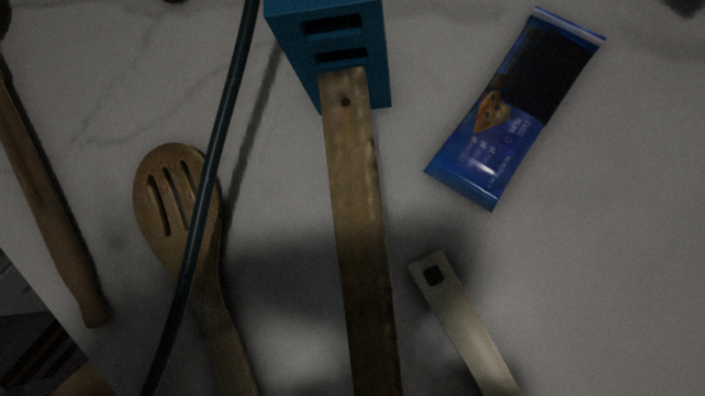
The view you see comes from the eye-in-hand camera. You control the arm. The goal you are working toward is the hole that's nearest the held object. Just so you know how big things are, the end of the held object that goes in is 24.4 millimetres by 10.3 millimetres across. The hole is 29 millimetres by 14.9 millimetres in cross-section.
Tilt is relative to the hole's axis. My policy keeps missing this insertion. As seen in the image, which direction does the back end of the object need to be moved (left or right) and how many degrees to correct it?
Left, 3 degrees
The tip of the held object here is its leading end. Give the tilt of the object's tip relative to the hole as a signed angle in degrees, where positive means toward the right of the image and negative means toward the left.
-3°
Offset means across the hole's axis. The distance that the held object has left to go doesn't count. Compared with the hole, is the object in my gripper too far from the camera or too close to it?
It's too close to the camera.
